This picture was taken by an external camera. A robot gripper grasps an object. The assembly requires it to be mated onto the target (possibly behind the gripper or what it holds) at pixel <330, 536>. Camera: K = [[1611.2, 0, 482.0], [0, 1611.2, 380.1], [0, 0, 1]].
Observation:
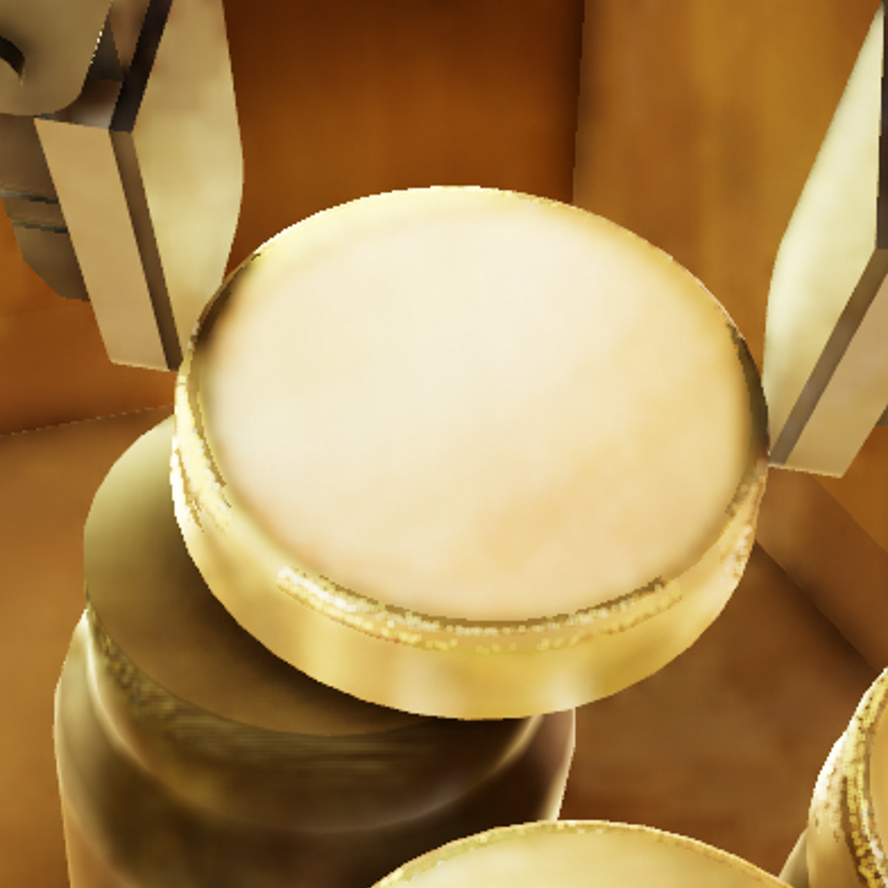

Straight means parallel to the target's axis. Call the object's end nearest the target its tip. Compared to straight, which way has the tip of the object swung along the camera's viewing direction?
Away from the camera

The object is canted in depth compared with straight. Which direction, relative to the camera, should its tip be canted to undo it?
Toward the camera

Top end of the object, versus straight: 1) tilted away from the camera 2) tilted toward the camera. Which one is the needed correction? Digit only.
1

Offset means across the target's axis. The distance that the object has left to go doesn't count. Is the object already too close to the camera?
No

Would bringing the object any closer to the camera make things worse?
No

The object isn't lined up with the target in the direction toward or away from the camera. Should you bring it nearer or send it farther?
Nearer

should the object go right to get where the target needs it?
no

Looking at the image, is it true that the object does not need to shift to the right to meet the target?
Yes
